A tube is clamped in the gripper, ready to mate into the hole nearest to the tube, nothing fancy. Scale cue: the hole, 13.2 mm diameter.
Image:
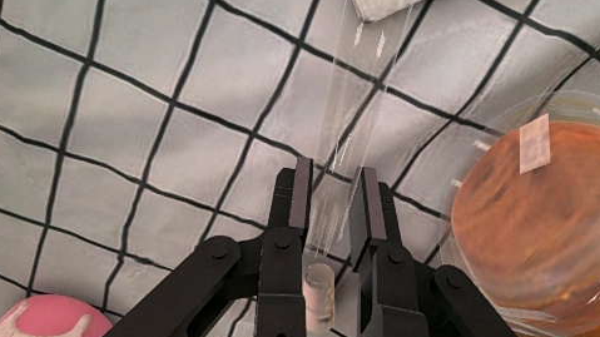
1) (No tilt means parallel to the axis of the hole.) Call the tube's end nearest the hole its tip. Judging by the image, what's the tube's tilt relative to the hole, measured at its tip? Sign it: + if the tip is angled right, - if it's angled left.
-6°

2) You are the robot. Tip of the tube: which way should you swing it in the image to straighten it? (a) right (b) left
a

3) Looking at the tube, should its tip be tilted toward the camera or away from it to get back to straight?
toward

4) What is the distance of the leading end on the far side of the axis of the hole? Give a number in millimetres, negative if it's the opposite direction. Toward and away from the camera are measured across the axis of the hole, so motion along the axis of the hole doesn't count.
-2.9

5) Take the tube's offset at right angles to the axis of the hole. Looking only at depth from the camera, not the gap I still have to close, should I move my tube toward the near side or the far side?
Toward the far side.

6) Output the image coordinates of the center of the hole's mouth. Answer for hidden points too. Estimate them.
(320, 273)

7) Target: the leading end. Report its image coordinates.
(316, 247)

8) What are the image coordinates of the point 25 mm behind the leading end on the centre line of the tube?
(324, 213)

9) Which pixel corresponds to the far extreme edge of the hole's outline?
(321, 264)

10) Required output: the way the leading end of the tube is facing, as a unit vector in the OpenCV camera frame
[-0.15, 0.78, 0.61]

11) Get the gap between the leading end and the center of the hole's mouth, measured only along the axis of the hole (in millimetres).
18.4

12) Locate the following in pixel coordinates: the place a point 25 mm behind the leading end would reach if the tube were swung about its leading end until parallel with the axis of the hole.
(320, 204)

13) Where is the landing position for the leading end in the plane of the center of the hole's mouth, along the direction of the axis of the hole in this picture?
(313, 276)
